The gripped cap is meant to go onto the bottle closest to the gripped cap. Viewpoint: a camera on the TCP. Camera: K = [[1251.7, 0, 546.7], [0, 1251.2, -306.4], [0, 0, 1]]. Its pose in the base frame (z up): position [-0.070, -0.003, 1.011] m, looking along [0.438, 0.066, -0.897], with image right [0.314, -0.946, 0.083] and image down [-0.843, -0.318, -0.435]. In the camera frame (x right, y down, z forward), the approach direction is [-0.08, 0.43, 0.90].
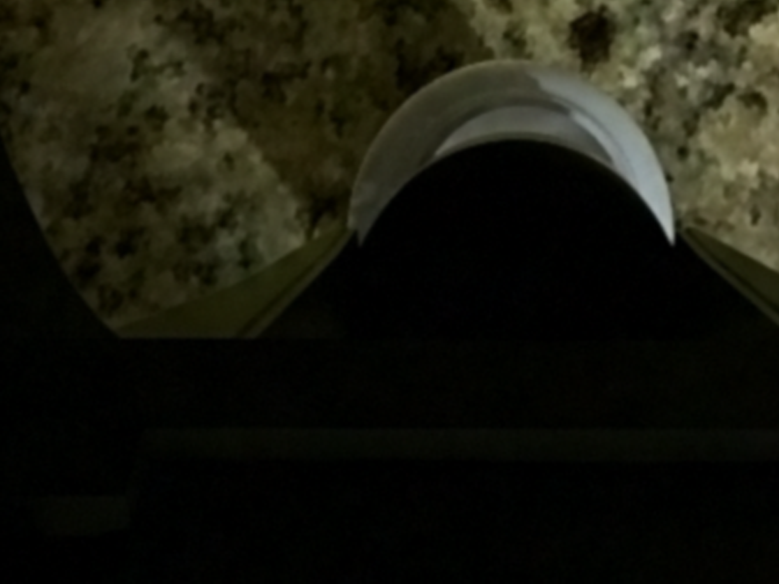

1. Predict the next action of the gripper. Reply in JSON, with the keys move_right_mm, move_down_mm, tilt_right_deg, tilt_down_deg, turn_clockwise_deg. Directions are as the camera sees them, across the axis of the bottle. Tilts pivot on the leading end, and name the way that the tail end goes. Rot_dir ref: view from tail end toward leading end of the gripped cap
{"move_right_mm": 1.2, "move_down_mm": -9.9, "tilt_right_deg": 4, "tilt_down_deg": -12, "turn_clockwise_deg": 0}

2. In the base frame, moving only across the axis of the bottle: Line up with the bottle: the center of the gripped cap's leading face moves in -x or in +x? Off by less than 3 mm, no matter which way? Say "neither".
+x

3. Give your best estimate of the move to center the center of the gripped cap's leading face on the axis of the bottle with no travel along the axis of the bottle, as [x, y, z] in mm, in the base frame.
[9.7, 2.0, 0.0]

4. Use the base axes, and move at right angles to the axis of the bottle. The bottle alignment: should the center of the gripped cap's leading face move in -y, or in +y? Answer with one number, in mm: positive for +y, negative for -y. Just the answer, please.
2.0

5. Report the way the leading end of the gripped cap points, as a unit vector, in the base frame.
[0.22, 0.01, -0.98]

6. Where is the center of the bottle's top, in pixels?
[522, 217]

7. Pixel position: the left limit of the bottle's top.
[404, 217]

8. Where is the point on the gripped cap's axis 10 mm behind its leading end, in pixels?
[516, 317]

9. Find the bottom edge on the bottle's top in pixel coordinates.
[521, 350]

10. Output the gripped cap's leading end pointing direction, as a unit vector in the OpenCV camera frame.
[-0.02, 0.24, 0.97]

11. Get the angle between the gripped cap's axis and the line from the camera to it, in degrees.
12 deg

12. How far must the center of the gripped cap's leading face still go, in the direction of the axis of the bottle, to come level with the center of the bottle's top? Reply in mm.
Can't tell exactly from nearly end-on: about 3 to 23 mm. A look from the side would settle it.

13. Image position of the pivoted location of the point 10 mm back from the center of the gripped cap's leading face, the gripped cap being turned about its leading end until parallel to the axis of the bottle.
[521, 298]

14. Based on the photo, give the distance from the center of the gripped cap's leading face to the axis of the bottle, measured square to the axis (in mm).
10.0 mm
